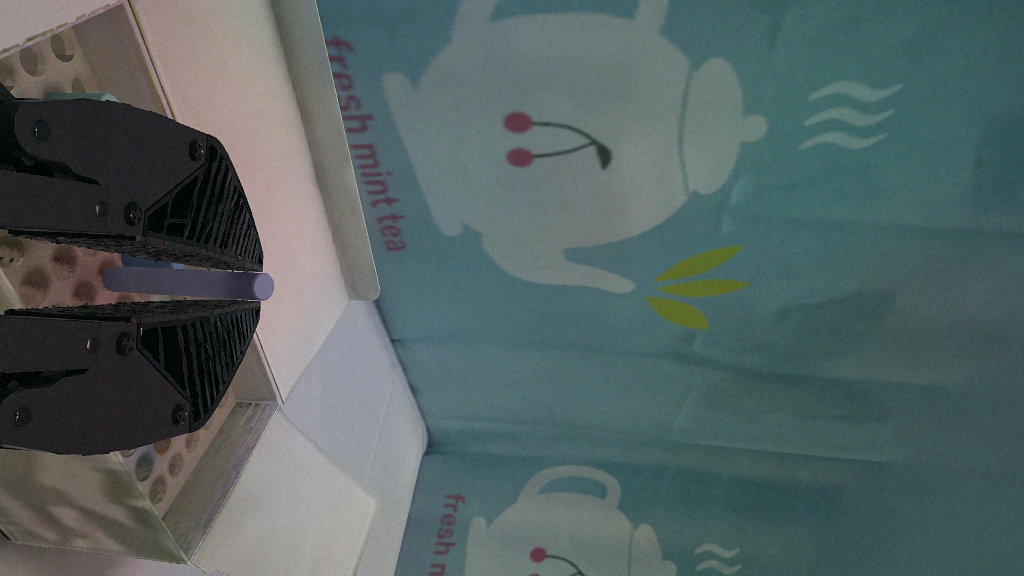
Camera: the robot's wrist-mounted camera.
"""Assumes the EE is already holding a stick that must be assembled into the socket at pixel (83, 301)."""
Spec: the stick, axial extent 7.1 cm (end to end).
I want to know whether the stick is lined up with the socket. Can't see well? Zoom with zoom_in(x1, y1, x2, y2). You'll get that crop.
zoom_in(60, 170, 240, 350)
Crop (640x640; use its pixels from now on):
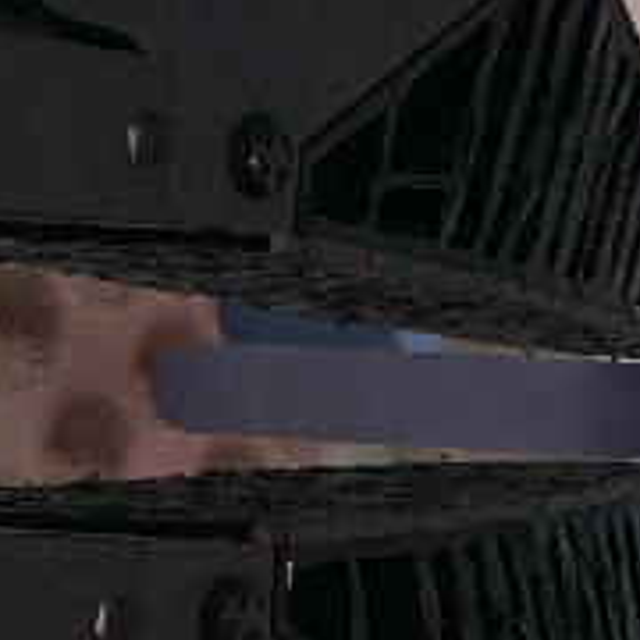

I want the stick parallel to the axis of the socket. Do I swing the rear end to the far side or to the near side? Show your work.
If it were straight, the stick would be seen about 50° from end-on
It's seen about 31° from end-on
Its rear end leans 50 - 31 = 19° to the near side, so its leading end points to the far side
=> far side

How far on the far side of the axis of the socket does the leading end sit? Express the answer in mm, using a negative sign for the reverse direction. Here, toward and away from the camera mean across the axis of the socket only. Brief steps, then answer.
Leading end at (196, 387), socket at (83, 468)
Gap along the axis ≈ 2.6 mm
Pushed straight in, it lands at (171, 386)
Its miss has a component of 81.1 px to the far side
Scale that way ≈ 8.44 px/mm
Offset = 81.1 / 8.44 = 9.6 mm
=> 9.6

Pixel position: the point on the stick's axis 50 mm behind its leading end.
(553, 406)

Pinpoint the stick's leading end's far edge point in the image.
(241, 391)

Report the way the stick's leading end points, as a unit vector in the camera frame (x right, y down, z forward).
[-0.88, -0.04, 0.48]
